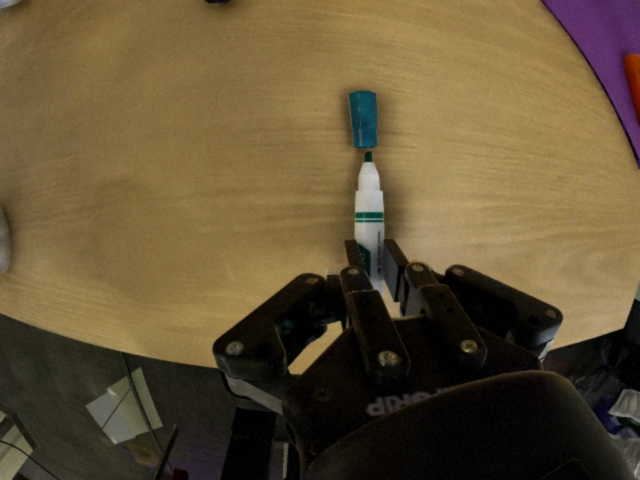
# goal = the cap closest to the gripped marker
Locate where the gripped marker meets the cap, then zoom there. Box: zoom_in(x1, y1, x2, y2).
zoom_in(310, 120, 410, 220)
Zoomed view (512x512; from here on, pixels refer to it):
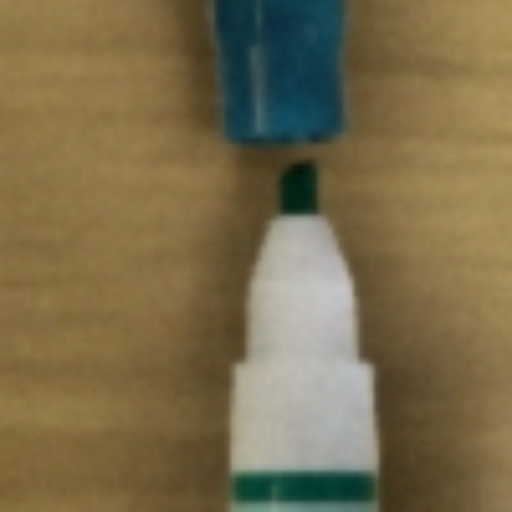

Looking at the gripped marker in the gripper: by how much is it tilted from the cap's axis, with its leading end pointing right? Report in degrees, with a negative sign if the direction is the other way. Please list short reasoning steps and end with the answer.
Leading end at [300, 158]
30 mm back along its center line: [306, 413]
If it were straight, that would be at [312, 412]
The difference has a component of 6.3 px left
At about 8.55 px/mm, that's 6.3 / 8.55 = 0.7 mm
Its back end leans asin(0.7 / 30) = 1° that way, so its leading end points right
So: 1

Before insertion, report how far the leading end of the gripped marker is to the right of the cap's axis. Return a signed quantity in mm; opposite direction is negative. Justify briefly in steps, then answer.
Leading end at [300, 158], cap at [285, 140]
Gap along the axis ≈ 2.2 mm
Pushed straight in, it lands at [299, 140]
Its miss has a component of 14.5 px right
Scale that way ≈ 8.6 px/mm
Offset = 14.5 / 8.6 = 1.7 mm
So: 1.7
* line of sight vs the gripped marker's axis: 77°
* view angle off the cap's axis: 86°
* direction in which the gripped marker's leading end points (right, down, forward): [-0.01, -1.00, -0.07]
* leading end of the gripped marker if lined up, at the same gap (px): [286, 158]
